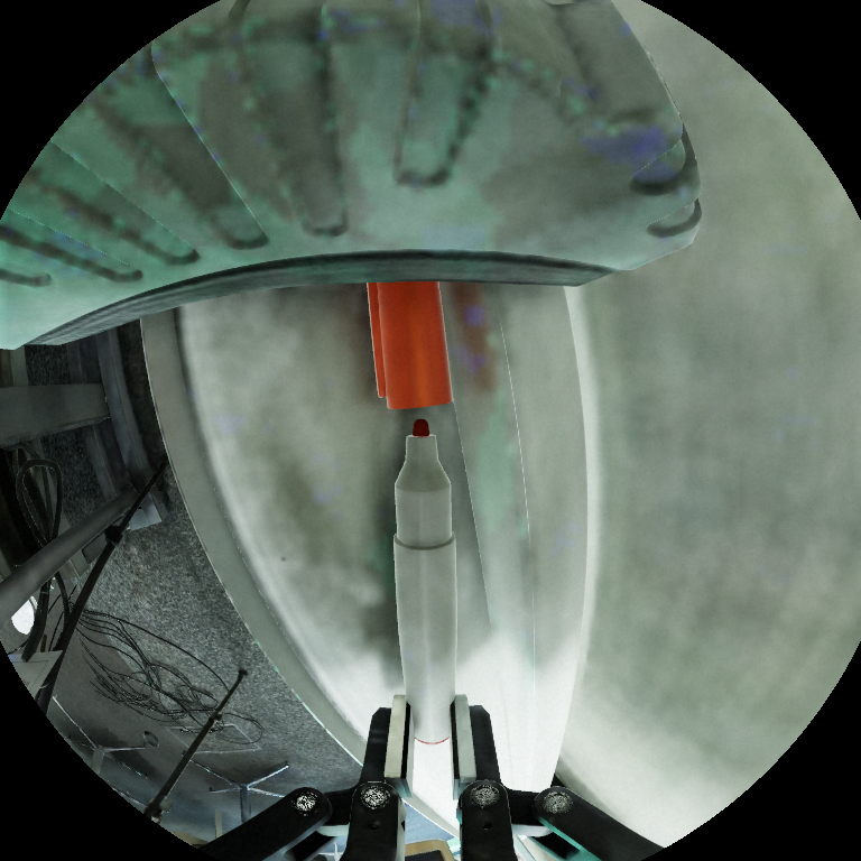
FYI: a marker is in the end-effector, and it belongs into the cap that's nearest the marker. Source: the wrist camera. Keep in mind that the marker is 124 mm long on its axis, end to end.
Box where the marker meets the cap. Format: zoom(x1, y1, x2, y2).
zoom(360, 380, 500, 520)
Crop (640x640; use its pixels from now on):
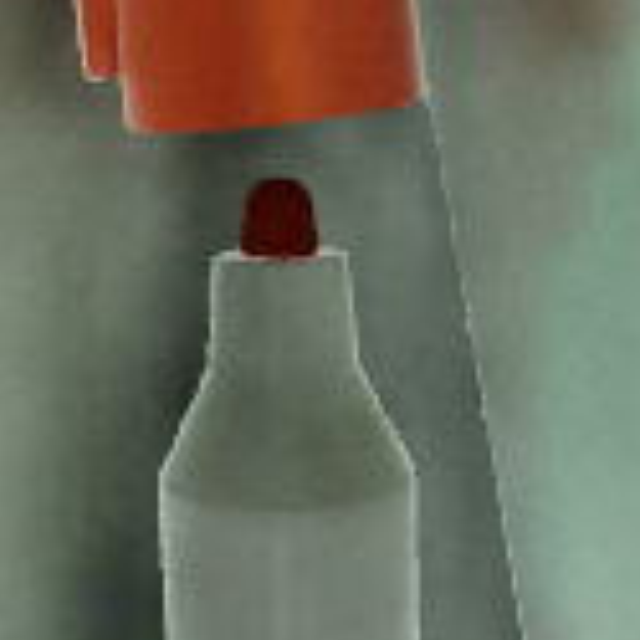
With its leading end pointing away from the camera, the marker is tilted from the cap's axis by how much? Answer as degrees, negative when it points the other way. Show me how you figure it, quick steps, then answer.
Leading end at [278, 177]
20 mm back along its center line: [288, 545]
If it were straight, that would be at [316, 535]
The difference has a component of 8.0 px closer to the camera
At about 6.59 px/mm, that's 8.0 / 6.59 = 1.2 mm
Its tail end leans asin(1.2 / 20) = 3° that way, so its leading end points farther from the camera
Answer: 3
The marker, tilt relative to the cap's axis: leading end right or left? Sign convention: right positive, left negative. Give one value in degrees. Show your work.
Leading end at [278, 177]
20 mm back along its center line: [288, 545]
If it were straight, that would be at [316, 535]
The difference has a component of 28.7 px left
At about 18.25 px/mm, that's 28.7 / 18.25 = 1.6 mm
Its tail end leans asin(1.6 / 20) = 5° that way, so its leading end points right
Answer: 5
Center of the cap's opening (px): [276, 110]
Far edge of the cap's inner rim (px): [274, 99]
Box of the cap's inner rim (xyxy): [145, 93, 407, 129]
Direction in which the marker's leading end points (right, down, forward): [-0.02, -0.99, -0.11]
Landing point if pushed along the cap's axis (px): [271, 114]
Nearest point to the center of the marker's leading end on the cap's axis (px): [282, 172]
